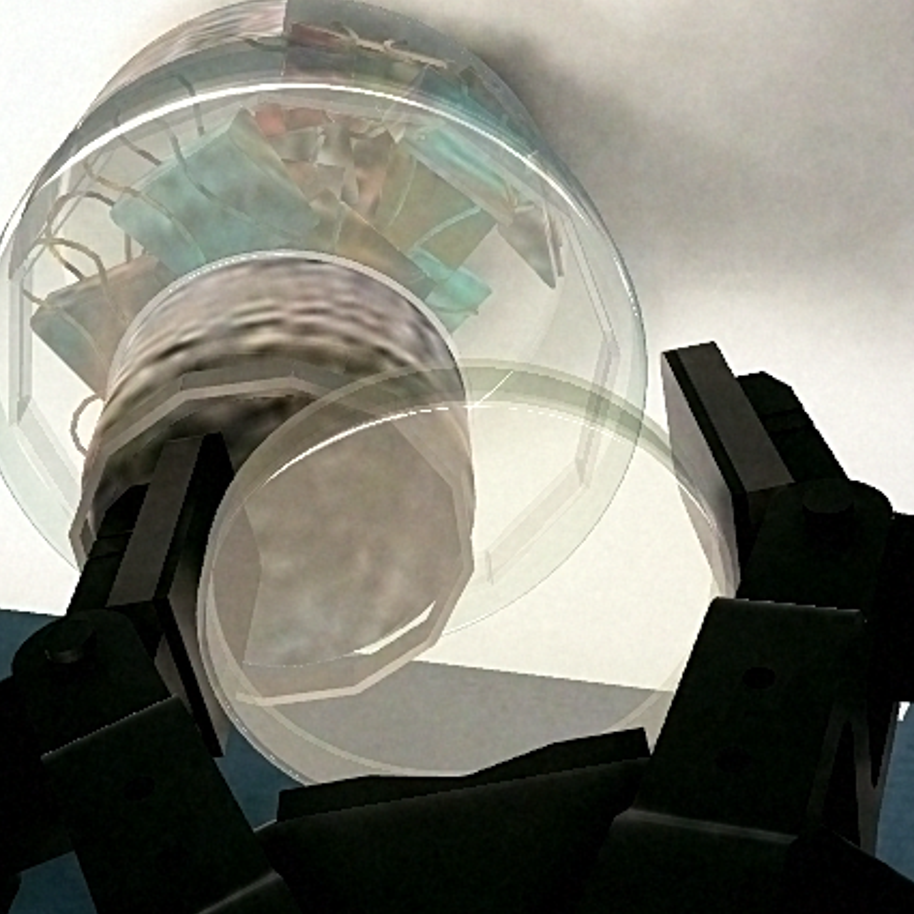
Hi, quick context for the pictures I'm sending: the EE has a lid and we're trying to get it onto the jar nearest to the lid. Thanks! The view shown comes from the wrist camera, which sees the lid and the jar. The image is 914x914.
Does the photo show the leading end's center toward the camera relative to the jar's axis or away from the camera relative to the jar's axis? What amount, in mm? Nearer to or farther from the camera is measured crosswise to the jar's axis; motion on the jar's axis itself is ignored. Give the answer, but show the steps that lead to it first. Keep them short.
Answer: Leading end at [466, 586], jar at [275, 552]
Gap along the axis ≈ 22.6 mm
Pushed straight on, it lands at [457, 479]
Its miss has a component of 75.8 px toward the camera
Scale that way ≈ 6.46 px/mm
Offset = 75.8 / 6.46 = 11.7 mm
Answer: Toward, 11.7 mm
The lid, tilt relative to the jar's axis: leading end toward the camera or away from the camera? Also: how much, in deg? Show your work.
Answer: If it were straight, the lid would be seen about 37° from end-on
It's seen about 37° from end-on
Its tail end leans 37 - 37 = 0°
Answer: 0°
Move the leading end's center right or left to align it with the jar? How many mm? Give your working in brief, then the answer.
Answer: Leading end at [466, 586], jar at [275, 552]
Gap along the axis ≈ 22.6 mm
Pushed straight on, it lands at [457, 479]
Its miss has a component of 180.0 px right
Scale that way ≈ 7.79 px/mm
Offset = 180.0 / 7.79 = 23.1 mm
Answer: Left, 23.1 mm
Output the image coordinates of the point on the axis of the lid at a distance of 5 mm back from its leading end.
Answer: [468, 614]
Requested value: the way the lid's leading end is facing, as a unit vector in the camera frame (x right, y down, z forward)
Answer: [-0.07, -0.49, 0.87]
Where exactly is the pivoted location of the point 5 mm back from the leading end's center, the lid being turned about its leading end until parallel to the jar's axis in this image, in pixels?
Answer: [468, 614]
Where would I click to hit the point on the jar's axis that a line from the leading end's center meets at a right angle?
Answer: [261, 666]
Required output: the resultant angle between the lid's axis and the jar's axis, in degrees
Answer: 0°
